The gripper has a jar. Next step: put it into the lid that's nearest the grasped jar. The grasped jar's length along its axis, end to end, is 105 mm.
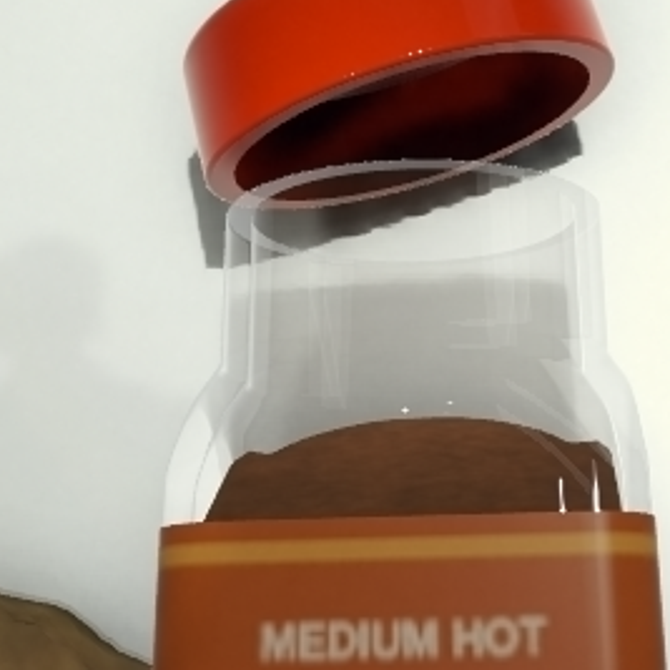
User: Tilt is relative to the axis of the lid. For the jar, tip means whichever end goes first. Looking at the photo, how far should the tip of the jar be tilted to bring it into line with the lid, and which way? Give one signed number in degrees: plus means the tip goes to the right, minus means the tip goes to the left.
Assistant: -14.7°
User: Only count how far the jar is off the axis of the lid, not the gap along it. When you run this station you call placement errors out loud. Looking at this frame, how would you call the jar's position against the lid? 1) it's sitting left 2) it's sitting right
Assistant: 1
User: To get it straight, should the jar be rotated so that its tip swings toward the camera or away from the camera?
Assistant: Toward the camera
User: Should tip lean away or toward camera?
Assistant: toward
